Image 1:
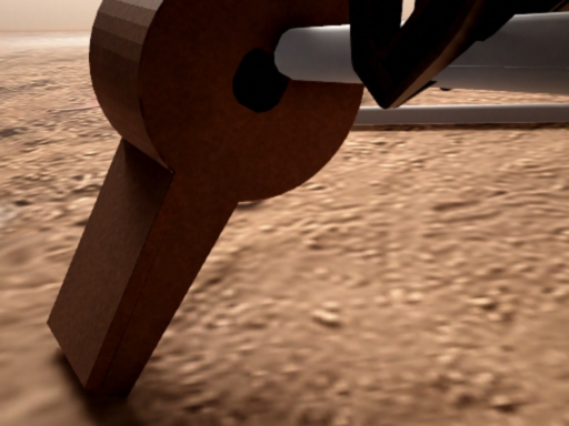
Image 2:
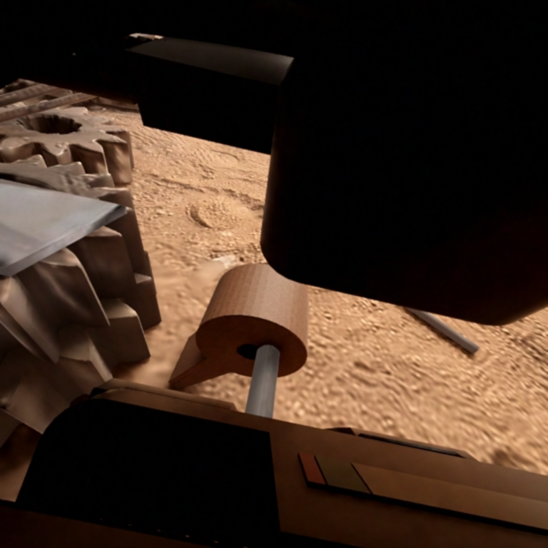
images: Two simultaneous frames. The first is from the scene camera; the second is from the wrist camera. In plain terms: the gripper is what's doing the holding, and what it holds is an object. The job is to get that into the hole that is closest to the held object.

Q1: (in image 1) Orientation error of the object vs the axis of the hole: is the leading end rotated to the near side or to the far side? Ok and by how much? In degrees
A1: 3° to the far side
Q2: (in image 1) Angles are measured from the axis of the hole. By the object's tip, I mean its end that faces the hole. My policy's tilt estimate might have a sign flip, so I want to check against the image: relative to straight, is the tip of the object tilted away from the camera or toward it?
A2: The tip is tilted away from the camera.
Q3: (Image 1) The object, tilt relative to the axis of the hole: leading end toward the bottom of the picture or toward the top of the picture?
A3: Down
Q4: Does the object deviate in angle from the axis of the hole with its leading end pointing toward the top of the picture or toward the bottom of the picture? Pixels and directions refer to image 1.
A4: Down
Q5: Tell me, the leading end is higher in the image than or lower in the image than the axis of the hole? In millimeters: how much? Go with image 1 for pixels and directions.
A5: 8.7 mm higher
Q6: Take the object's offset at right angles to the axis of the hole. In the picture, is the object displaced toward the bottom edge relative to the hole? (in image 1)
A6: No
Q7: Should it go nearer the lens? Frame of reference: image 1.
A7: Yes
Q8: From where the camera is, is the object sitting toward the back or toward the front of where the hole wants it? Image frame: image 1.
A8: back
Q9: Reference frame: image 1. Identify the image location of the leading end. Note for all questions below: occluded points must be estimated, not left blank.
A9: [295, 54]
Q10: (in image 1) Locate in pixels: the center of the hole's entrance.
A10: [261, 80]
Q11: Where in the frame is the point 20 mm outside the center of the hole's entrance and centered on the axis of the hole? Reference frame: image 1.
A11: [302, 94]
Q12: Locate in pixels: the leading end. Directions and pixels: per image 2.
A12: [268, 352]
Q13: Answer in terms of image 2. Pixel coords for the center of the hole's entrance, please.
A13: [250, 352]
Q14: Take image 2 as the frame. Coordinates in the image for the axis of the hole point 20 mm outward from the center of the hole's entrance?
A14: [242, 387]
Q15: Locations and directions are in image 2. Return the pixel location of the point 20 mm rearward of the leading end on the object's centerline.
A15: [263, 386]
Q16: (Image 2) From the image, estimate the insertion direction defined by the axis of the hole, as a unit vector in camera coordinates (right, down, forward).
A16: [0.13, -0.66, 0.74]
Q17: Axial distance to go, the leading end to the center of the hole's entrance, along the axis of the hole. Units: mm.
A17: 1.0 mm
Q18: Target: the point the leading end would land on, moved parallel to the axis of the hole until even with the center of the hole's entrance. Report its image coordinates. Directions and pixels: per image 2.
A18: [268, 350]
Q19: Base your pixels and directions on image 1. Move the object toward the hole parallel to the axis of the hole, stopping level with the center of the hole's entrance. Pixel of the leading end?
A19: [293, 53]
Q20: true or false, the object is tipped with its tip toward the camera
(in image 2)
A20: false
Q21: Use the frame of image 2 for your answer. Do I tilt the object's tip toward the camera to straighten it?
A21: Yes.
